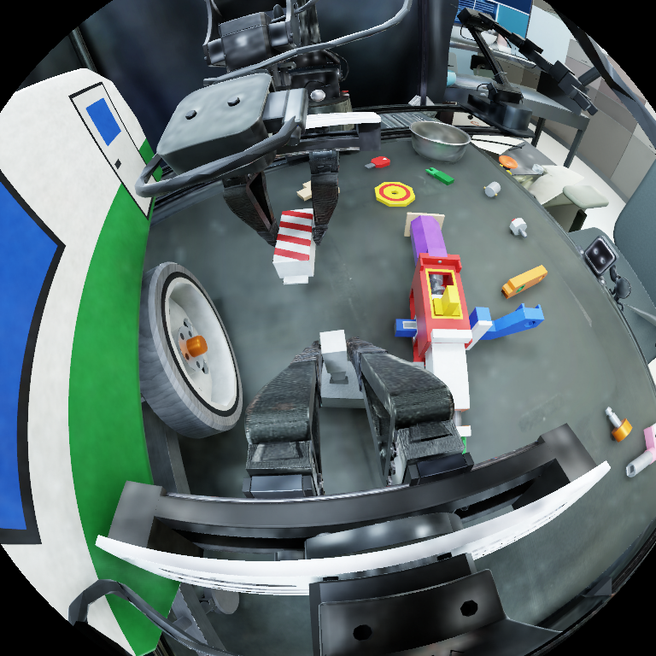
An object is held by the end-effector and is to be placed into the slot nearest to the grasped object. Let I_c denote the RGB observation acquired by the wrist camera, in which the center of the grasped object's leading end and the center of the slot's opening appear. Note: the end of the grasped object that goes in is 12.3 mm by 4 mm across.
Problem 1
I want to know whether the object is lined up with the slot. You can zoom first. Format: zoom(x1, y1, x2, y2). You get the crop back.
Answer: zoom(270, 320, 370, 420)
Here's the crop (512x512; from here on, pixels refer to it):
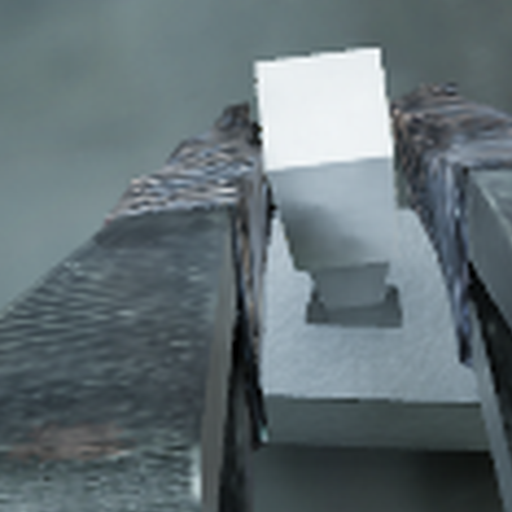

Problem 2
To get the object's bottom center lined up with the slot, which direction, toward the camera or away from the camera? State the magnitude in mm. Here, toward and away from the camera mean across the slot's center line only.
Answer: away, 2 mm

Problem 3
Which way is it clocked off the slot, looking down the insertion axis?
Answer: Counterclockwise

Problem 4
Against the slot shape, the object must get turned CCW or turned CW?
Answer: CW
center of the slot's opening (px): (354, 305)
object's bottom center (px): (353, 293)
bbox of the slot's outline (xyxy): [304, 283, 402, 328]
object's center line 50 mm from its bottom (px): (332, 166)
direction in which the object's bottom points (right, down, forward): [0.08, 0.45, 0.89]
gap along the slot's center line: 13 mm
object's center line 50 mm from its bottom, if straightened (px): (321, 170)
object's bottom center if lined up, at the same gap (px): (348, 282)
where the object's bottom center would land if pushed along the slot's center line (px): (359, 316)
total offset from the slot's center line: 2 mm
